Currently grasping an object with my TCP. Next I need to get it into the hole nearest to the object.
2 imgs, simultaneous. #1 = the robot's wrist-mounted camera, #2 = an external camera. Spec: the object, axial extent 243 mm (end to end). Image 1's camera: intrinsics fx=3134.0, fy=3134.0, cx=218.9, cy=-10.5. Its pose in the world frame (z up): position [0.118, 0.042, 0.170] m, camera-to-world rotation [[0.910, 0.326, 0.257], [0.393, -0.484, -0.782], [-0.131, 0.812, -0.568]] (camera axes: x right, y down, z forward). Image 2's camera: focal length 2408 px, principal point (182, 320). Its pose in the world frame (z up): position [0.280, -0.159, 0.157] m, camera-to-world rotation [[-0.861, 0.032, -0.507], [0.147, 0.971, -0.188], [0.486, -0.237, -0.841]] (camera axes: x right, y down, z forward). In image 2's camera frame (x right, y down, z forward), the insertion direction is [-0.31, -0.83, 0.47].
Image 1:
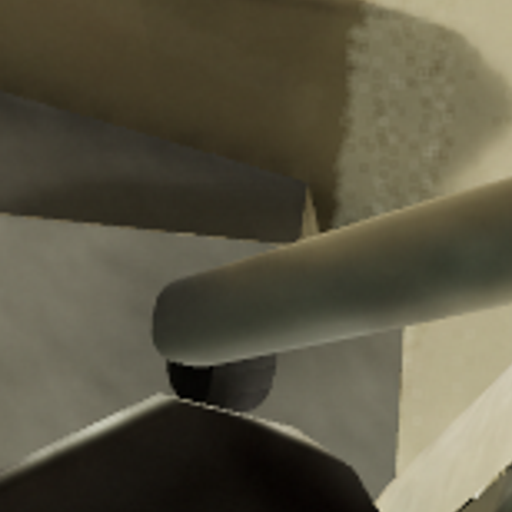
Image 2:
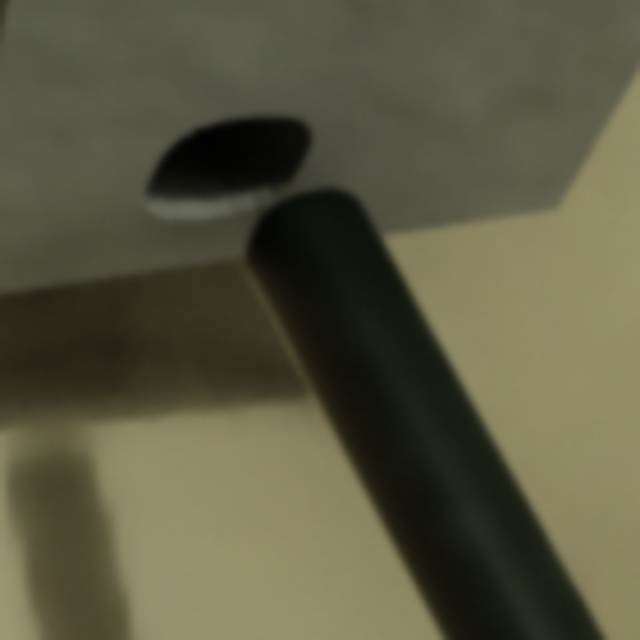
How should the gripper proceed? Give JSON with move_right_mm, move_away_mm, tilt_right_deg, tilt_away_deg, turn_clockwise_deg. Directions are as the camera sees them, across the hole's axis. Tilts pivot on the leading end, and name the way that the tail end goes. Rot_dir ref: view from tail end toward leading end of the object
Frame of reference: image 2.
{"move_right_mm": -2.7, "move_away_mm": -3.9, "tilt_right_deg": -6, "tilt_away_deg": -1, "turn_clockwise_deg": 0}
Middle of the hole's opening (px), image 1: (222, 355)
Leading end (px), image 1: (190, 323)
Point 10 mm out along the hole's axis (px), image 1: (259, 348)
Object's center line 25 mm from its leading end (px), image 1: (257, 306)
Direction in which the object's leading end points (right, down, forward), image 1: [-0.23, 0.16, 0.96]
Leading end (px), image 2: (293, 217)
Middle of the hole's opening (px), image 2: (228, 169)
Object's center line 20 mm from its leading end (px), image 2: (438, 482)
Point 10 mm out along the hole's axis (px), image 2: (281, 303)
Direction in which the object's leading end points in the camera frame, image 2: [-0.40, -0.80, 0.45]
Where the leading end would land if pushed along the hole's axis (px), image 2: (279, 182)
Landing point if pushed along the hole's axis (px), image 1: (181, 325)
